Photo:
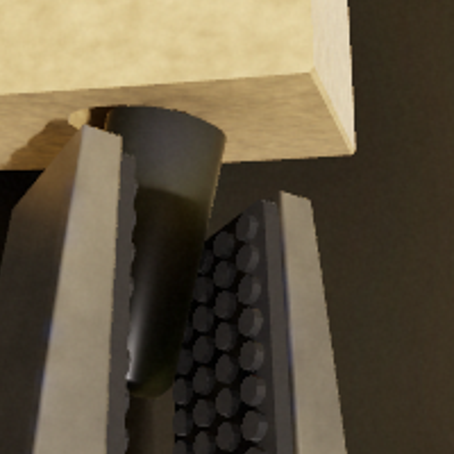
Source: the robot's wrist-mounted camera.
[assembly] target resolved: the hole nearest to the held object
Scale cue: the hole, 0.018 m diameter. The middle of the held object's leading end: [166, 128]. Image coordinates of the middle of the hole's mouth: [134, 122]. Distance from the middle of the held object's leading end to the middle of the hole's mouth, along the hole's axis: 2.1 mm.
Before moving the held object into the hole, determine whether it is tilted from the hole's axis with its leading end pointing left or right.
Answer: right

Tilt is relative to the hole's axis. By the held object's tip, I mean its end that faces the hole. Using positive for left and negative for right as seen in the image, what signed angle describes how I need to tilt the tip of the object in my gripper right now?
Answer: 11°

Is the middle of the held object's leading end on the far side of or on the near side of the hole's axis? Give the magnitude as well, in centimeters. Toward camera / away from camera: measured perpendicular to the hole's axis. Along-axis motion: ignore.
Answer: near side, 0.6 cm

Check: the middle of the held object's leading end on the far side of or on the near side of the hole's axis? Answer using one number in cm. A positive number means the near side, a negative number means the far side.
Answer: +0.6

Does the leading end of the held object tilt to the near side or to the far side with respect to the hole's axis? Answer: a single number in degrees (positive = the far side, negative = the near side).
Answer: +4

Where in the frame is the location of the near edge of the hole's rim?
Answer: [133, 105]

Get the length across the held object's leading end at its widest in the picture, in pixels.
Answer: 122 px

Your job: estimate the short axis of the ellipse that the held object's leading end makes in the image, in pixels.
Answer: 36 px

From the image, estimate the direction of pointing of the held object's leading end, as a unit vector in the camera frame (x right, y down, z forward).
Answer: [0.18, -0.88, 0.43]

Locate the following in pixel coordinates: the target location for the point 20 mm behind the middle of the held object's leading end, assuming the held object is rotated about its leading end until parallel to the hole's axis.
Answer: [164, 286]

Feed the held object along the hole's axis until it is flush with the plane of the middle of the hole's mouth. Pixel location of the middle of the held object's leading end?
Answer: [167, 111]
